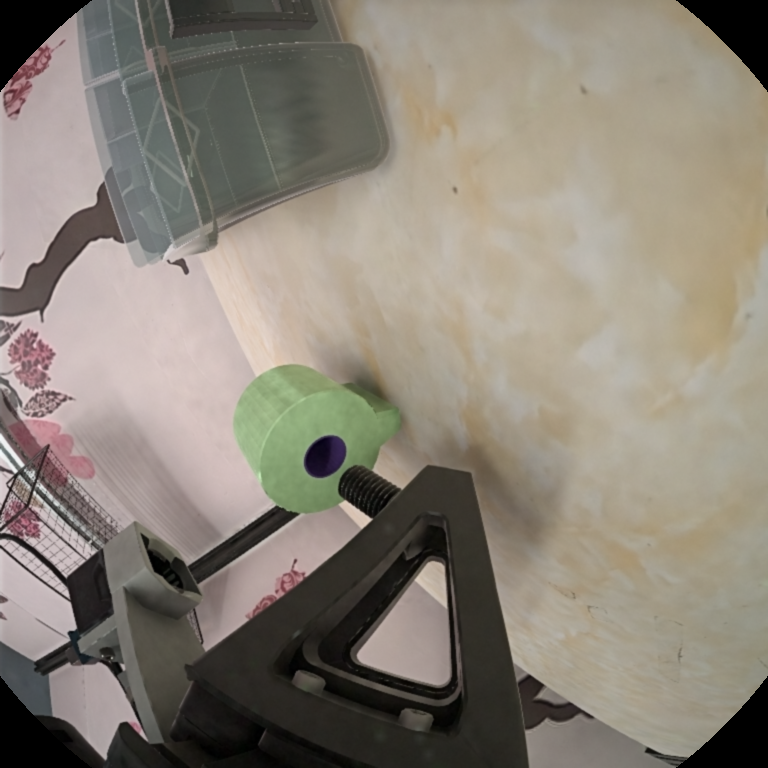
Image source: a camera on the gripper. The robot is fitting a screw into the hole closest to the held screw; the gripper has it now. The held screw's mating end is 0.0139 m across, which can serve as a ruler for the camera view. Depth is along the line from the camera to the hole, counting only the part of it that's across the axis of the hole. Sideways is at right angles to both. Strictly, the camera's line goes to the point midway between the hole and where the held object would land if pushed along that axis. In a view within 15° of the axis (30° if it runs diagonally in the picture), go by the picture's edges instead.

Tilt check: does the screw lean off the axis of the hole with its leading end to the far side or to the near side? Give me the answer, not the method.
near side
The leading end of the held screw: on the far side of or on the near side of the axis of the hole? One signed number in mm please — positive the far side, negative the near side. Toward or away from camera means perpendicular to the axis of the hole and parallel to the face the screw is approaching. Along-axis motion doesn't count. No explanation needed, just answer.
5
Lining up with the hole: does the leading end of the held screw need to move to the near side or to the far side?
near side
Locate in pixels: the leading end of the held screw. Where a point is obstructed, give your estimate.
(349, 480)
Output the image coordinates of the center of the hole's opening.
(325, 457)
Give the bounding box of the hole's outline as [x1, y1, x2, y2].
[305, 437, 344, 476]
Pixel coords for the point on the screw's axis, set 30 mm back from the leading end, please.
(418, 524)
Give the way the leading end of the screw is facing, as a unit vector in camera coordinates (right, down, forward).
[-0.76, -0.33, 0.57]
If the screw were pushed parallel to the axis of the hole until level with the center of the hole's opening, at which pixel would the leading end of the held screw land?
(332, 464)
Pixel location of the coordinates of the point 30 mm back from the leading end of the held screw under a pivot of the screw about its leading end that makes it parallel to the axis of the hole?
(404, 529)
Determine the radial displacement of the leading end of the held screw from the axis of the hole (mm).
5 mm
